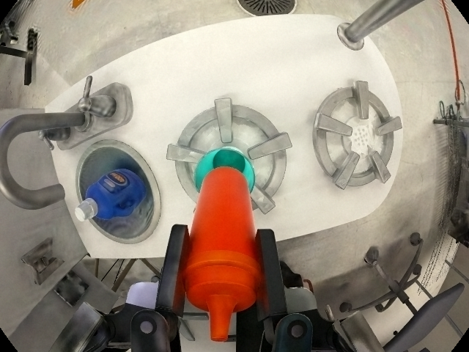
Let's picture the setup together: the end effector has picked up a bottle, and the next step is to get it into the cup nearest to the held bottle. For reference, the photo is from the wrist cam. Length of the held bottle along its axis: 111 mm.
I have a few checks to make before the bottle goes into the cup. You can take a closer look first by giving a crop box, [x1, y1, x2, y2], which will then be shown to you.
[50, 62, 340, 352]
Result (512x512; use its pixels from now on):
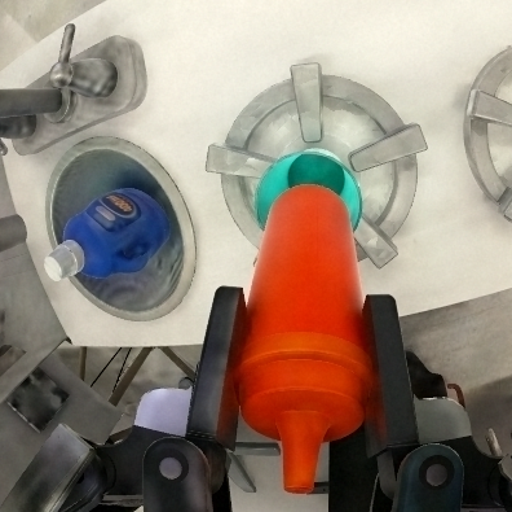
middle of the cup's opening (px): (307, 206)
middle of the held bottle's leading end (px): (309, 220)
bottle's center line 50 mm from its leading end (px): (306, 298)
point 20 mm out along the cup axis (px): (304, 219)
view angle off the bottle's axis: 29 degrees
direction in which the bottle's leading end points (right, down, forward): [-0.02, -0.44, 0.90]
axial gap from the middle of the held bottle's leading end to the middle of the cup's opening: 4.0 mm
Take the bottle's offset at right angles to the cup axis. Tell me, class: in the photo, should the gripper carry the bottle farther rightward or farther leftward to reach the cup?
It should carry it farther leftward.
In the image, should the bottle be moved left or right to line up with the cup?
Left
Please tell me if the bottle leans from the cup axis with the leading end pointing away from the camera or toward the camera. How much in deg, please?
toward, 11 degrees
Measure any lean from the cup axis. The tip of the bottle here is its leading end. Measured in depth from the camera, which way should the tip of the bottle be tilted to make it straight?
Away from the camera
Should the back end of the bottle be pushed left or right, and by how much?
Left, 6°
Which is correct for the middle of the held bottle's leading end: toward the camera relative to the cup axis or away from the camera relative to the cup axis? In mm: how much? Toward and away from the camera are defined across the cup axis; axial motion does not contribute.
away, 5.2 mm
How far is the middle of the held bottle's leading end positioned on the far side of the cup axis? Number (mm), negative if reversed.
5.2
